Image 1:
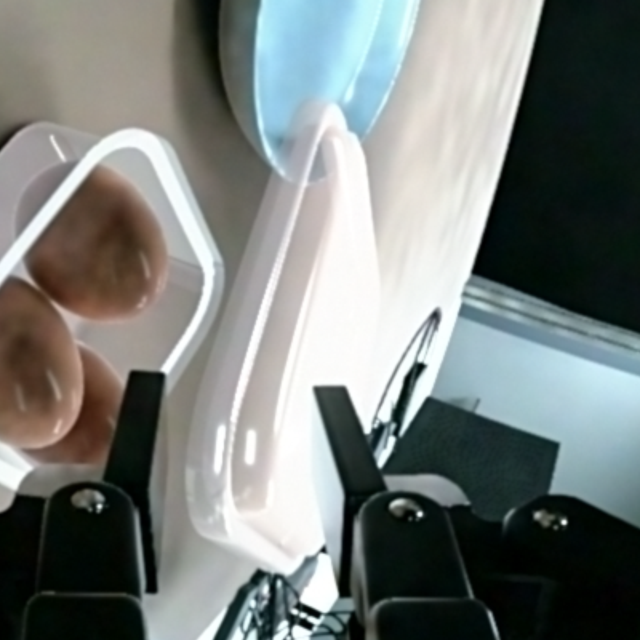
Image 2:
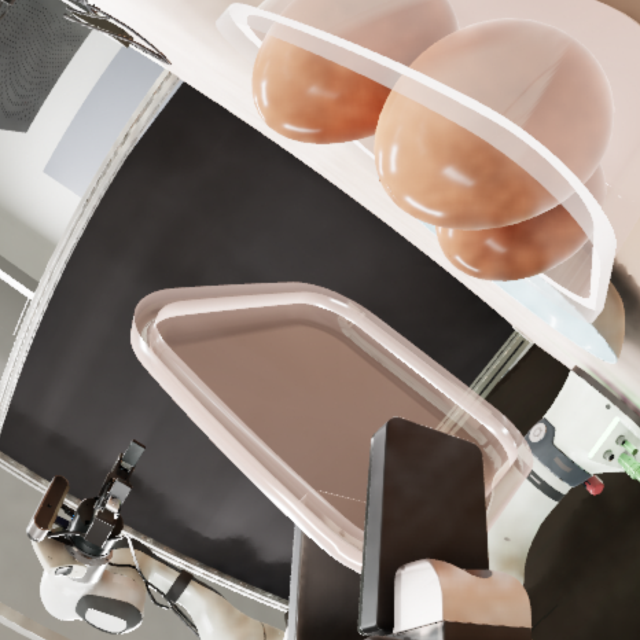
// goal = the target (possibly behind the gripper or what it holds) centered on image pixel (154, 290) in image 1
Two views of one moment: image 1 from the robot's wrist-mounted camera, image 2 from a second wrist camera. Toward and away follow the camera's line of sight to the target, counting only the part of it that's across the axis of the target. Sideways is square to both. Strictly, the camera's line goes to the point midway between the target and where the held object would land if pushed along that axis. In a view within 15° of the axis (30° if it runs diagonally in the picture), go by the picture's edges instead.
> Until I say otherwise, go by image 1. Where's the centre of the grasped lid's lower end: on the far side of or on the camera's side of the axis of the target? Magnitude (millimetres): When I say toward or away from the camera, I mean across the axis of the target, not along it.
far side, 2 mm
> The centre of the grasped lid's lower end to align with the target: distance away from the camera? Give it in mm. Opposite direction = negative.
-2
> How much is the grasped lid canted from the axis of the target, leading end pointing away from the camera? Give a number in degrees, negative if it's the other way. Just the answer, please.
-2.6
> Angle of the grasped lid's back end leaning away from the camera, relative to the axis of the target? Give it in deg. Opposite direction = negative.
+2.6
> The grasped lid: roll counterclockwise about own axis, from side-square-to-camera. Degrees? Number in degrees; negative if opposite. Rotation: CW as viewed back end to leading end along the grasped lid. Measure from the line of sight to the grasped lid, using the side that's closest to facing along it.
-22.1
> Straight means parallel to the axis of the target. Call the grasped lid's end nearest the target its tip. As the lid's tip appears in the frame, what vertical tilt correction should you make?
Tip tilted up
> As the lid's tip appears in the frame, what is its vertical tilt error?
Tip tilted down
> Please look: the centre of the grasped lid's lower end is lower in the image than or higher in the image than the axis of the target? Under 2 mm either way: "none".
none
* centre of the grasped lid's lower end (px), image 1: (293, 357)
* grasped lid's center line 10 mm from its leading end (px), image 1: (333, 364)
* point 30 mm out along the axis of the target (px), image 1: (250, 337)
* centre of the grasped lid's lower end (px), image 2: (358, 383)
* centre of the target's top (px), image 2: (457, 266)
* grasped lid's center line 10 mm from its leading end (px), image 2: (342, 410)
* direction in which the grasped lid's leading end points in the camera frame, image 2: [0.50, -0.76, -0.41]
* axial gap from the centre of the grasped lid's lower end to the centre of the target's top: 41 mm
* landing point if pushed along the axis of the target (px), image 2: (451, 262)
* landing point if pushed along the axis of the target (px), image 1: (157, 292)
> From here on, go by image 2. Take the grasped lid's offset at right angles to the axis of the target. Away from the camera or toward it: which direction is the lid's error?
Away from the camera.
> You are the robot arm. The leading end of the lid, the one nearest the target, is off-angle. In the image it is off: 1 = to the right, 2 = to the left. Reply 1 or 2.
2
